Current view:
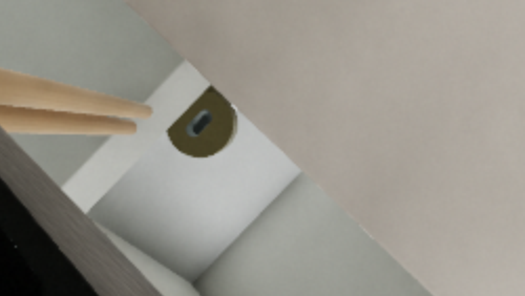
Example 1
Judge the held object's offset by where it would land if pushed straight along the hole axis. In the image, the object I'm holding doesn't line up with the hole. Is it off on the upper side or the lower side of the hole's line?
upper
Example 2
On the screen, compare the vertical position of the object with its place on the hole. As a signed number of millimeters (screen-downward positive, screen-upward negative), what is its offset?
-1.6 mm
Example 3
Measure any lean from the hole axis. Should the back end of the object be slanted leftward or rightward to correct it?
It should be slanted rightward.
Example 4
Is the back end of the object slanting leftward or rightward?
It slants leftward.
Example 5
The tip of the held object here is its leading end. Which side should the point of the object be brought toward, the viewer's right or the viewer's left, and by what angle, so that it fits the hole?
The viewer's left, 3°
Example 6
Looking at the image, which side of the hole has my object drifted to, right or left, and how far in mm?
Left, 8.3 mm
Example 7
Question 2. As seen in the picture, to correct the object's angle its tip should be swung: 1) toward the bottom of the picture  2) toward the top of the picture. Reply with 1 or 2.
2
